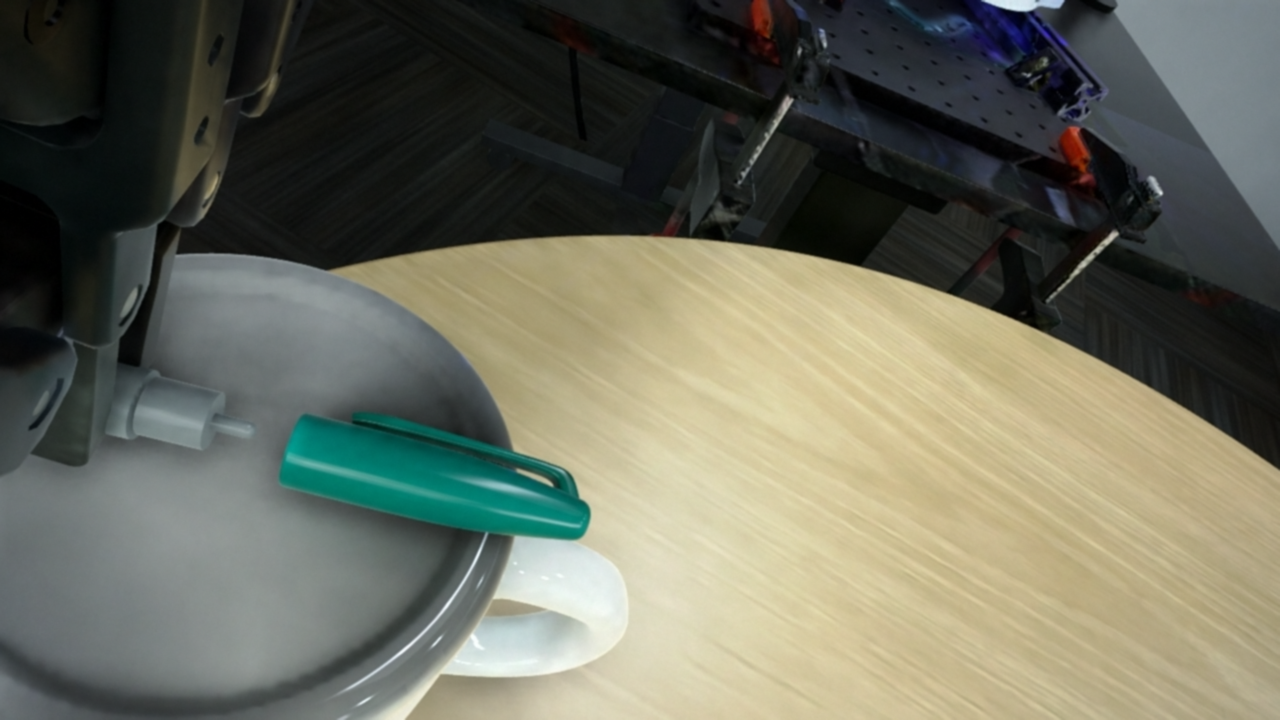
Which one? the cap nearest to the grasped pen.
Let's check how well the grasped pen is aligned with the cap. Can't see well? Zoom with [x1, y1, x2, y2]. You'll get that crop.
[0, 260, 340, 600]
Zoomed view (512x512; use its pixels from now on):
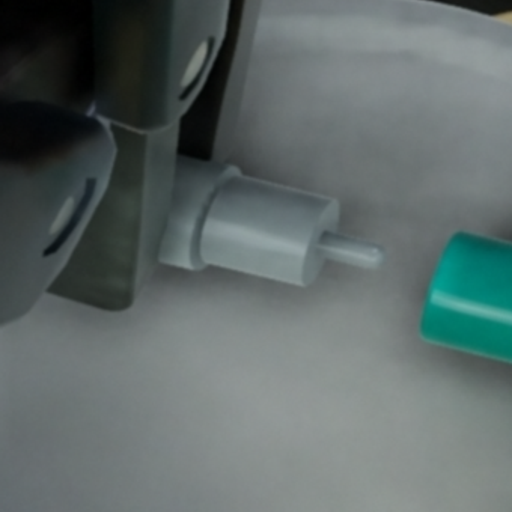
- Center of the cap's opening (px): (439, 283)
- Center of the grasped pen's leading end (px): (386, 258)
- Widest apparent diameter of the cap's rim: 102 px
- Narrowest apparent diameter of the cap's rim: 14 px
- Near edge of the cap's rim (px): (432, 282)
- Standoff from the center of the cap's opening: 5.8 mm
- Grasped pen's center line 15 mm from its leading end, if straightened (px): (236, 221)
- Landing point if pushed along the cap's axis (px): (441, 272)
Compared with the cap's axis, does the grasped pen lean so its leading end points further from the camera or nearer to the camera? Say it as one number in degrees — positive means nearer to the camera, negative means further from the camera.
0
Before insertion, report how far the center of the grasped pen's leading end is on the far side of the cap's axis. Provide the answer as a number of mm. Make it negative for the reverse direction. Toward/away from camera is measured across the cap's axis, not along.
-1.4
